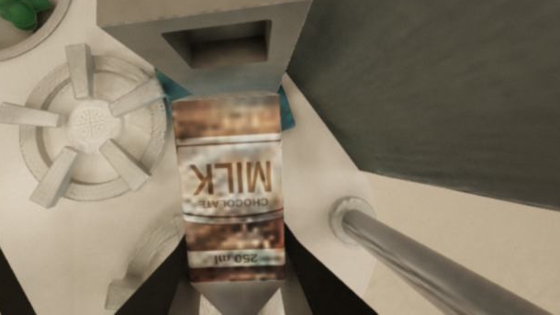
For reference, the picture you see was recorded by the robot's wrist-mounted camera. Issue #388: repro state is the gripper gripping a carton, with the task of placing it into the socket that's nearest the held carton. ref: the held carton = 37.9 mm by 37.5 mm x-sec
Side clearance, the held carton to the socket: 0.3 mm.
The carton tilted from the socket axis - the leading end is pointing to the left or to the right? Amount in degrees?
0°

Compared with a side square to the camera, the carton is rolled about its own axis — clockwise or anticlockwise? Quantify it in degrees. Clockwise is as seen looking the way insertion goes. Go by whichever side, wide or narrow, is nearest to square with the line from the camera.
anticlockwise, 3°

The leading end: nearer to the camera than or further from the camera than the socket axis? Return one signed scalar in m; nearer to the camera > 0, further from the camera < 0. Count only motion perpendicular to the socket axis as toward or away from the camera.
-0.0027

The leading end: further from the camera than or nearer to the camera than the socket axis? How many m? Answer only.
further, 0.0027 m

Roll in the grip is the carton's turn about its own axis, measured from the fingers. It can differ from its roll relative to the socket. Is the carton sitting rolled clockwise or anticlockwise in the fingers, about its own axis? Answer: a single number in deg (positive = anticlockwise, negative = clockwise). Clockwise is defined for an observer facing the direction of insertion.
1

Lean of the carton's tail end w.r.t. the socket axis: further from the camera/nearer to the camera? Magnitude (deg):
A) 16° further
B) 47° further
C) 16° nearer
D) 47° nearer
A

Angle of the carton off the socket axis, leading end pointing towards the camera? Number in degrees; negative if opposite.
16

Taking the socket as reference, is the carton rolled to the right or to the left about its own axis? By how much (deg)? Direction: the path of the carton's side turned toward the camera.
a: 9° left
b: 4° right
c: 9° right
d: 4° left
b

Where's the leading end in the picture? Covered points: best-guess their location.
(227, 94)

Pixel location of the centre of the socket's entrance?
(223, 49)

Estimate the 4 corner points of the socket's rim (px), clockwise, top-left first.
(159, 33), (272, 18), (267, 61), (192, 69)

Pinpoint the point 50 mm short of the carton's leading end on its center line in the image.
(234, 204)

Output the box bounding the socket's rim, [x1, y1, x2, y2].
[159, 18, 272, 69]

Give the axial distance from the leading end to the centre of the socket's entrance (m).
0.0187 m

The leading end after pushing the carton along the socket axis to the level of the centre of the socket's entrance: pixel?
(224, 52)
